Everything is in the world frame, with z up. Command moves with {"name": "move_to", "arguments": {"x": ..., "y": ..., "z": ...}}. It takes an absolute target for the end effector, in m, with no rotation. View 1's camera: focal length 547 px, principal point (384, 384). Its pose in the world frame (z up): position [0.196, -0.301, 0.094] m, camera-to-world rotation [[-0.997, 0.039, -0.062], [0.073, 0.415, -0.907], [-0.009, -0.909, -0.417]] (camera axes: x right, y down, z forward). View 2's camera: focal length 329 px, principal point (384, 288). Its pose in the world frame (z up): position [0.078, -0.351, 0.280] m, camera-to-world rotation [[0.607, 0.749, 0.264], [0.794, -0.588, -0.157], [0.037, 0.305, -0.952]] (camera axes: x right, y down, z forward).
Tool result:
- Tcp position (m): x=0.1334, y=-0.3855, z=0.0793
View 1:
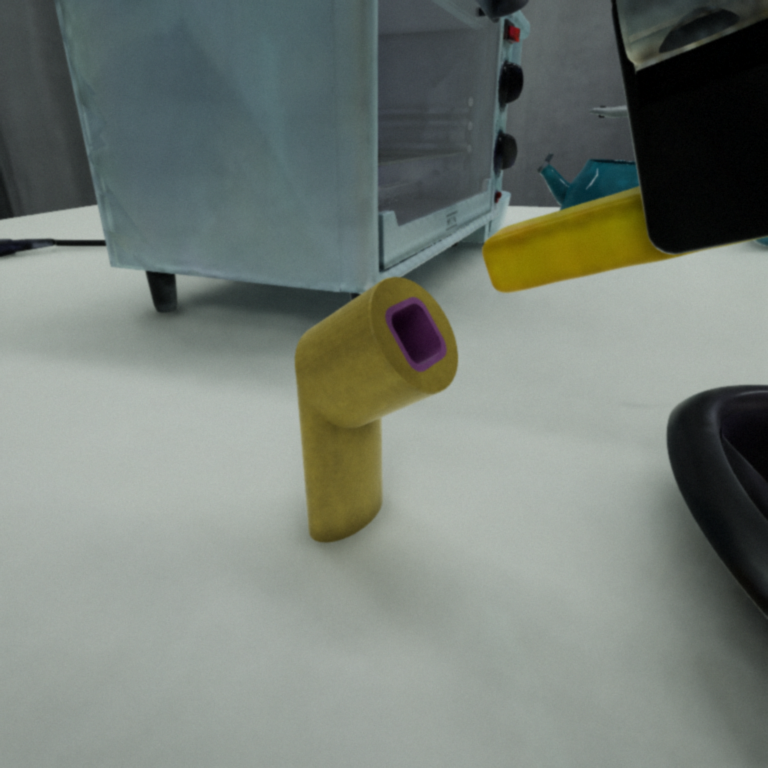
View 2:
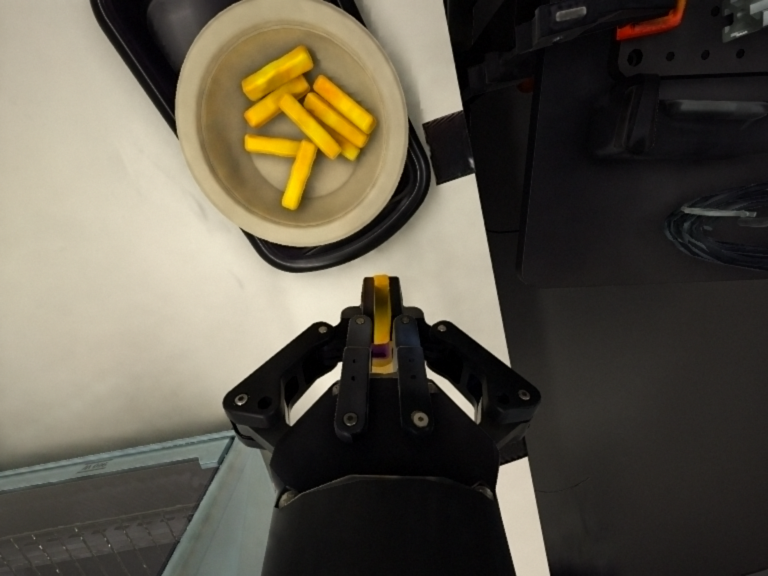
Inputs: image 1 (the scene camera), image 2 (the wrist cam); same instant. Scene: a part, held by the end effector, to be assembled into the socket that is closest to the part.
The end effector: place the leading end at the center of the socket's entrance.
{"name": "move_to", "arguments": {"x": 0.1474, "y": -0.3972, "z": 0.0605}}
